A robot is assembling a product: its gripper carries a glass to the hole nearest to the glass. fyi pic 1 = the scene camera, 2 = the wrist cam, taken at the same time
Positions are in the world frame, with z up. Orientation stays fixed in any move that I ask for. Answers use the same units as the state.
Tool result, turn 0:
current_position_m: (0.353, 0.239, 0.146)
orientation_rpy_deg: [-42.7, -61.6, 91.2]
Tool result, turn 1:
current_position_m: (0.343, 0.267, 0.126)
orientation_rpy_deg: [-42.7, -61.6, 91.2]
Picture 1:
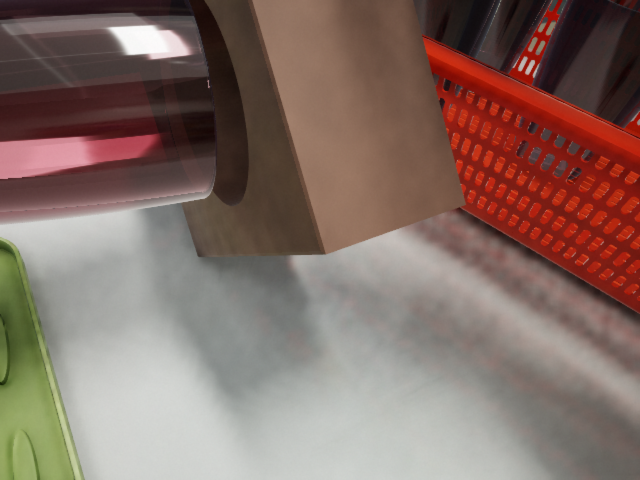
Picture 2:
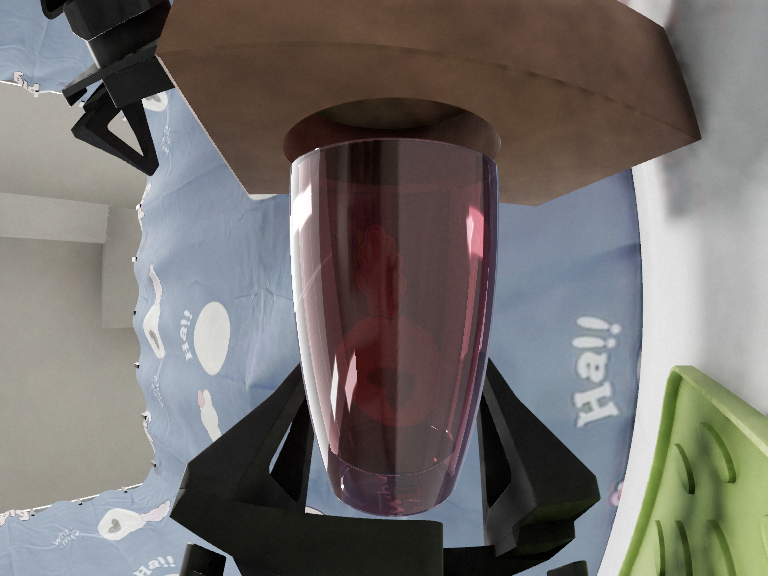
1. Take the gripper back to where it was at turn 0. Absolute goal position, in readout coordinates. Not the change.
(0.353, 0.239, 0.146)
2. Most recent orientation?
[-42.7, -61.6, 91.2]
